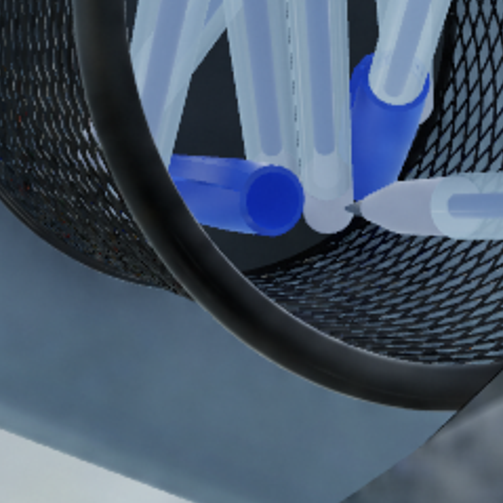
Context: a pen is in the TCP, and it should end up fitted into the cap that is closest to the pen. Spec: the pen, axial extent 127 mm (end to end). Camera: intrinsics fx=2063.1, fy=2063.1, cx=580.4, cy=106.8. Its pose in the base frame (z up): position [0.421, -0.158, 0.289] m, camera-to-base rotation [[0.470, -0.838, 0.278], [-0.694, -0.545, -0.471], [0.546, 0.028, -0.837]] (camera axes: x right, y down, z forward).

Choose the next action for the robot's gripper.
Swing the pen's rear end 5.1 degrees down in the image and 3.4 degrees closer to the camera, pivoting on its leading end. Move the pen 3.2 mm closer to the camera. Then slide it straight in.
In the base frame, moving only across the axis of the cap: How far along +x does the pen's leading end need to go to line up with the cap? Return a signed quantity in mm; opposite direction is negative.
-1.7
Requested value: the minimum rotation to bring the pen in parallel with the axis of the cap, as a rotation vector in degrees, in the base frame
[-1, -6, 0]
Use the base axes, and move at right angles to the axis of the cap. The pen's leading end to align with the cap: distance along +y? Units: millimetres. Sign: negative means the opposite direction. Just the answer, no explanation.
2.7
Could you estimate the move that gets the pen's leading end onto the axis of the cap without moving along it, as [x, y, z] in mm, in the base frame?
[-1.7, 2.7, 0.0]
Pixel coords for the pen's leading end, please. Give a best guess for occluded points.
[346, 208]
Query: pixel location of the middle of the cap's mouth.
[272, 200]
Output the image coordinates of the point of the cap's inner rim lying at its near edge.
[246, 196]
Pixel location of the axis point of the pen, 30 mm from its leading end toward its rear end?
[482, 205]
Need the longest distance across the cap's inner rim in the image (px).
58 px
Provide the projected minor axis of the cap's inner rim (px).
53 px
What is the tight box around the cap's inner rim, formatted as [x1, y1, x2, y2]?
[246, 171, 298, 229]
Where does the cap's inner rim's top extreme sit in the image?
[277, 171]
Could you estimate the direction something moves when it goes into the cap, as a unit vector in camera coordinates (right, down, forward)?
[-0.55, -0.03, 0.84]
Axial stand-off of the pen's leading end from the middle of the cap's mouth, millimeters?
15.0 mm
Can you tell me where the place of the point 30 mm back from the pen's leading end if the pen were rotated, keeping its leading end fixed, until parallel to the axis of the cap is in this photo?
[466, 226]
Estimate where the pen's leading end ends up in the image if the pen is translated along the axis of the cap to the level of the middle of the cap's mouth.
[295, 200]
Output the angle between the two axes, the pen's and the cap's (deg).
6.1 degrees
